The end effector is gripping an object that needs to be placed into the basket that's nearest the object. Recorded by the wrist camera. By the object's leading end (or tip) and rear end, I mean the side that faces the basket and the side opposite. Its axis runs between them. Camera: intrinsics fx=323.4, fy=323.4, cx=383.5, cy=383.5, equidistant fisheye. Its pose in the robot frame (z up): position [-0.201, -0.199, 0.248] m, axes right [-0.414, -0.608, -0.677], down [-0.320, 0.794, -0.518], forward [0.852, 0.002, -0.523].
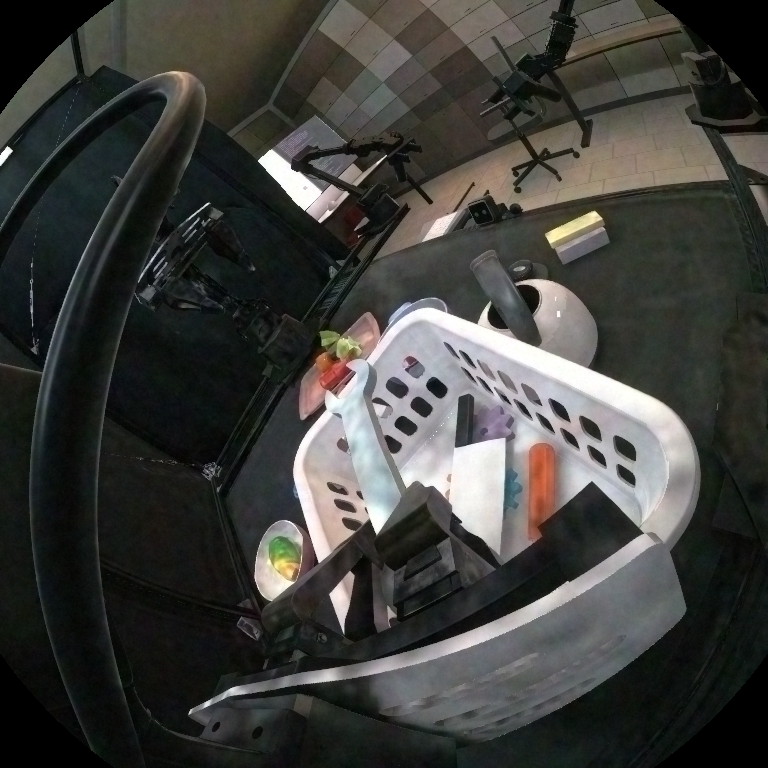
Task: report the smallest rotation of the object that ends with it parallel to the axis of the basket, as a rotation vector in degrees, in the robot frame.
[0, 4, 0]
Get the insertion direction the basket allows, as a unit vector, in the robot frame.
[0.00, 0.00, -1.00]
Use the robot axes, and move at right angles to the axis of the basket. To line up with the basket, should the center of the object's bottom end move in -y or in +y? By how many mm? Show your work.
Move down in the image ≈ -8.0 mm, along [-0.22, 0.98, 0.00]
Move away from the camera ≈ 1.0 mm, along [0.98, 0.22, 0.00]
y: -8.0 × 0.98 + 1.0 × 0.22 = -7.6 mm
Answer: -y, 7.6 mm
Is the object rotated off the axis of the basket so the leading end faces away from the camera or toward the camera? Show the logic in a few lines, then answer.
Leading end at (383,460)
10 mm back along its center line: (371,454)
If it were straight, that would be at (370,454)
The difference has a component of 0.7 px toward the camera
At about 1.08 px/mm, that's 0.7 / 1.08 = 0.6 mm
Its rear end leans asin(0.6 / 10) = 3° that way, so its leading end points away from the camera
Answer: away
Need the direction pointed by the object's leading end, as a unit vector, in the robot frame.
[0.06, -0.01, -1.00]
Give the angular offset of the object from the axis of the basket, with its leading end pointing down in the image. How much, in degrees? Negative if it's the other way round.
-1
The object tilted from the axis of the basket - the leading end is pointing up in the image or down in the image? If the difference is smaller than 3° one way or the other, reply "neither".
neither
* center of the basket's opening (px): (415,463)
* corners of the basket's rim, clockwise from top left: (413,316), (688,453), (406,720), (300,456)
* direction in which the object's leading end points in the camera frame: [0.65, 0.49, 0.58]
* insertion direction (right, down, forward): [0.68, 0.52, 0.52]
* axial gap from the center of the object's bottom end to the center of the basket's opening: 24.0 mm
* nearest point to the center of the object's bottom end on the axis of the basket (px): (389,448)
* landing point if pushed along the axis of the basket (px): (409,475)
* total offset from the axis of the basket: 8.1 mm
